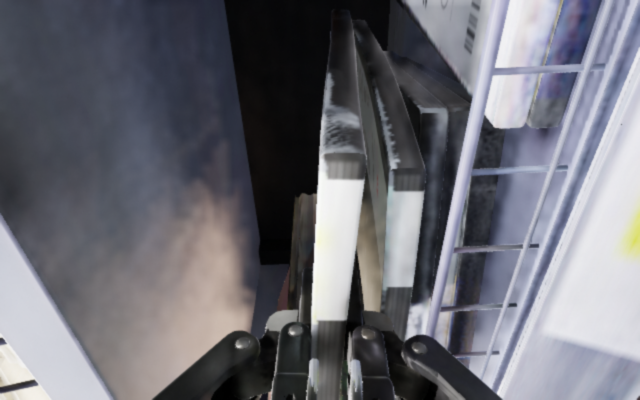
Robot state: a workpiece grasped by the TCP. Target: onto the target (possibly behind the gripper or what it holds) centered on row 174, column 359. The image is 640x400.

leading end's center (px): (347, 183)
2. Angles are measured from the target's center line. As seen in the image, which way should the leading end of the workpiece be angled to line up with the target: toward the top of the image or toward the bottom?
top
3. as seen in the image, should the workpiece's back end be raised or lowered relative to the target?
it should be lowered.
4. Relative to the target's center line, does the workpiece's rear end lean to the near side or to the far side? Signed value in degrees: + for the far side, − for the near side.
0.7
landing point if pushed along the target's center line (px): (364, 182)
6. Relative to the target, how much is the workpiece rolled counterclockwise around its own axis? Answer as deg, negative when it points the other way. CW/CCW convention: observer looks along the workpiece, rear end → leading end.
-0.4
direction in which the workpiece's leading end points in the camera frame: [1.00, 0.05, -0.02]
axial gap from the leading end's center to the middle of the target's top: 9.6 mm
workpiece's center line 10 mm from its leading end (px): (329, 182)
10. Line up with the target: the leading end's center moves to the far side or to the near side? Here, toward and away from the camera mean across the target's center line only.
far side
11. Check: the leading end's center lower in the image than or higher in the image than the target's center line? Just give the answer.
lower
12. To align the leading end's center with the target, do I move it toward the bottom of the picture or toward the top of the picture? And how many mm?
4.9 mm up
